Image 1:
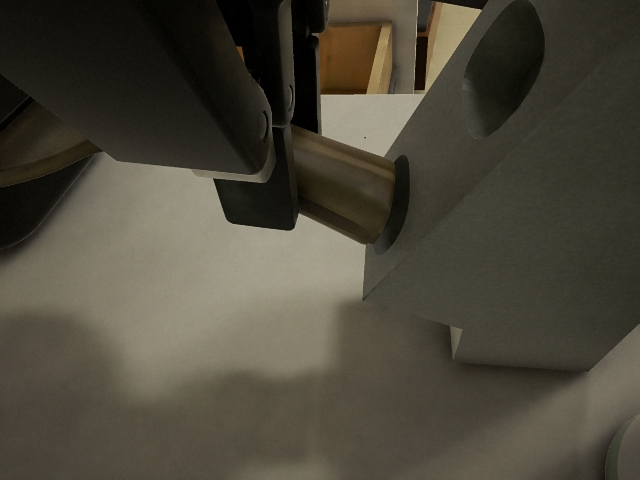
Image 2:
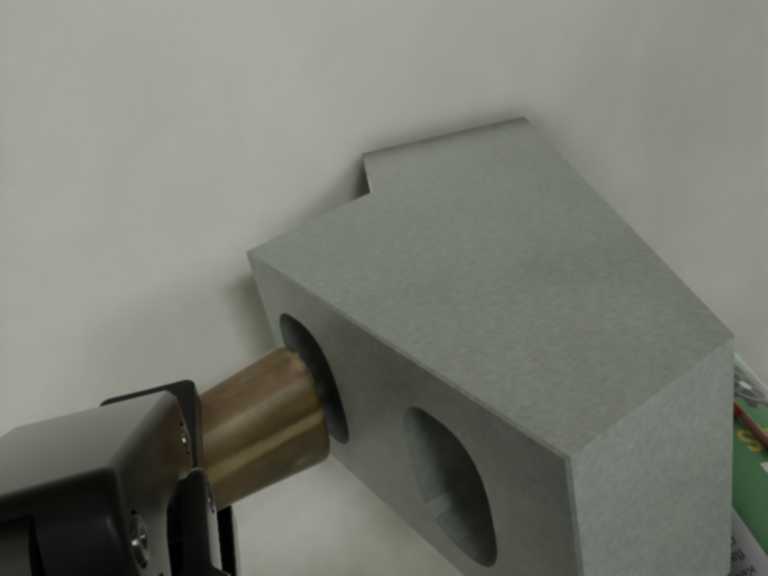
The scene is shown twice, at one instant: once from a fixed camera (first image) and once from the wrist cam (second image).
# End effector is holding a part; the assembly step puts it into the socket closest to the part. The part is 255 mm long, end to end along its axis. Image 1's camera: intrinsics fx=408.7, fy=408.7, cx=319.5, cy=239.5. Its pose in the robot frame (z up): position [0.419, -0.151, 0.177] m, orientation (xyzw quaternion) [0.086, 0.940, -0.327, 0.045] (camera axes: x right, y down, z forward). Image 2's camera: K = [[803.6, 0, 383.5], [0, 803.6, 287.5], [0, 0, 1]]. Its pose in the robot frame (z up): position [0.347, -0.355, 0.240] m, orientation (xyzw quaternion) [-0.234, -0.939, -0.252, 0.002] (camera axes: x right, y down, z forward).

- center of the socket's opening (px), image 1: x=390, y=204
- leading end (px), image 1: x=381, y=203
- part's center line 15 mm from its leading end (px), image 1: x=341, y=186
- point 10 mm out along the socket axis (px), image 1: x=364, y=195
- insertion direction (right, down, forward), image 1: [0.93, 0.29, 0.21]
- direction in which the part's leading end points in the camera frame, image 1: [0.92, 0.35, 0.18]
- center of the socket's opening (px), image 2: x=314, y=380
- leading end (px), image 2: x=307, y=402
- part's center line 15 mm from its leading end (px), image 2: x=256, y=428
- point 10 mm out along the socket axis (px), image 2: x=280, y=399
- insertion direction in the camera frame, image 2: [0.80, -0.43, 0.42]
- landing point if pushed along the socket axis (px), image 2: x=321, y=393
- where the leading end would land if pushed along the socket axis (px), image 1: x=393, y=207
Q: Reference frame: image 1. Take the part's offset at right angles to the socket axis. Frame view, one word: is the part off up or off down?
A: down
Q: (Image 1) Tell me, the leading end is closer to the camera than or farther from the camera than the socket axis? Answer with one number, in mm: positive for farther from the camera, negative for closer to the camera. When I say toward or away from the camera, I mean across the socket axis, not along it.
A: -4
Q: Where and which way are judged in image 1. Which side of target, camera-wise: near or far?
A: Near.
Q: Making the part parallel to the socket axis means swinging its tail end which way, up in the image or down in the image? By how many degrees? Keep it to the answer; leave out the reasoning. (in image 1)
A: 4 deg down
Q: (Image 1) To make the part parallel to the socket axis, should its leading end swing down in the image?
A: no
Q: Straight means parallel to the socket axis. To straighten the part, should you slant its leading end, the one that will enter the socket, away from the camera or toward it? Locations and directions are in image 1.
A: away
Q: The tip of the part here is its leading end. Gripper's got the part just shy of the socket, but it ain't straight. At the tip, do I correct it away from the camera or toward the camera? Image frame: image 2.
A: Toward
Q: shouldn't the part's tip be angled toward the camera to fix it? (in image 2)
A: yes
